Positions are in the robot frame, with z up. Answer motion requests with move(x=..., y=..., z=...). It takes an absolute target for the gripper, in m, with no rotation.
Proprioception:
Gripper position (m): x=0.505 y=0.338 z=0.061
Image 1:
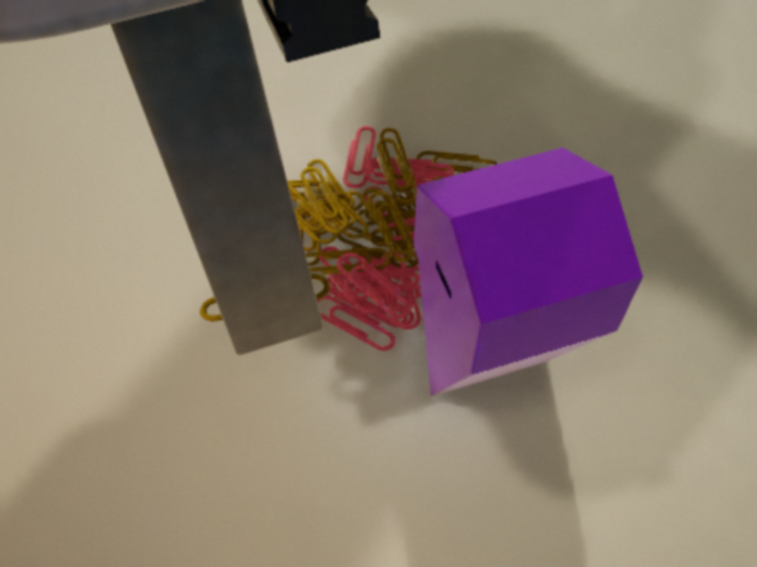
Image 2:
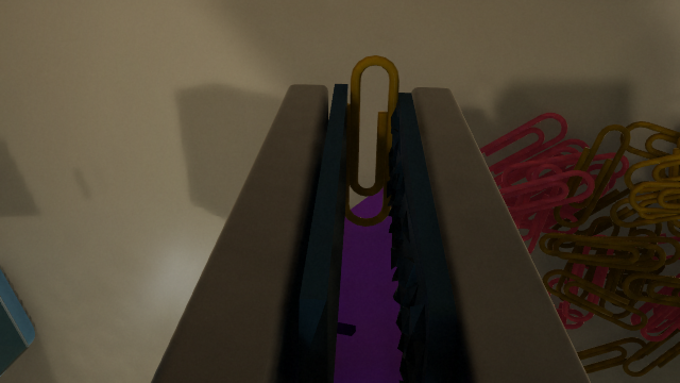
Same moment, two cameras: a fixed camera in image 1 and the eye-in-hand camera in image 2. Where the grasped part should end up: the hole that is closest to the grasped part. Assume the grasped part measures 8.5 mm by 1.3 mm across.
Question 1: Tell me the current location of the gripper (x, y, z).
x=0.505 y=0.338 z=0.061
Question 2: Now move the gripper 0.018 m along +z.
move(x=0.505, y=0.338, z=0.079)
